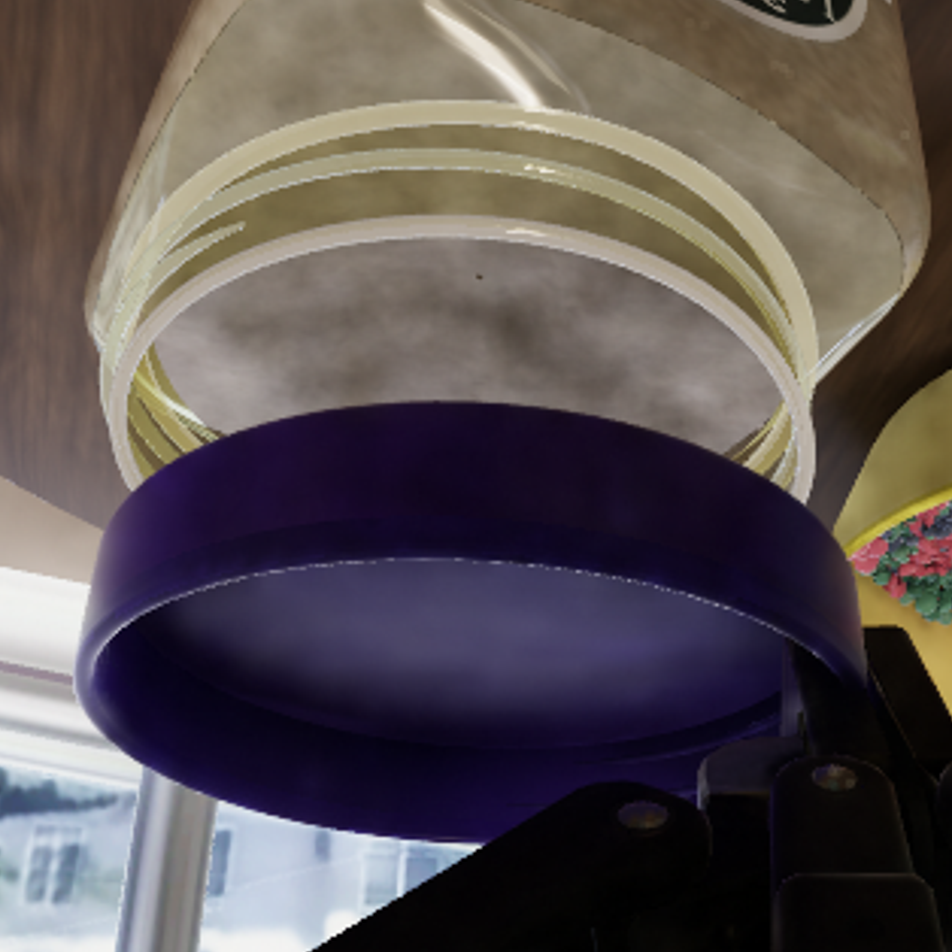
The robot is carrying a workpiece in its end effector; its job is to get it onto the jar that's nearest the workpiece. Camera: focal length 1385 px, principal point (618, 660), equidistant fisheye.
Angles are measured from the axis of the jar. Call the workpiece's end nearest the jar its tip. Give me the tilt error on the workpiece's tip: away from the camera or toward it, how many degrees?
Toward the camera, 4°
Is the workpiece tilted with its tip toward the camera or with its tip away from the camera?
It's tilted 4° with its tip toward the camera.
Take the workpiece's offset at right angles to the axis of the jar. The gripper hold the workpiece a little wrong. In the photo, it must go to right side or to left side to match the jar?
Left side
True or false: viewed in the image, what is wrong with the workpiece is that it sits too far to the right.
True
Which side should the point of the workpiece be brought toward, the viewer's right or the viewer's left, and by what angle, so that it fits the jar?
The viewer's right, 2°
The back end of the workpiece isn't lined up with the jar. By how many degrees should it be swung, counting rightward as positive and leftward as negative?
-2°
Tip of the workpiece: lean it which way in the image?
Right
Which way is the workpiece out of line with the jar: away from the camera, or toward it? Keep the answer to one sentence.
It is out of line away from the camera.
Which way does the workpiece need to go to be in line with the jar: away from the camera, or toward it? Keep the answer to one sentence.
It needs to go toward the camera.
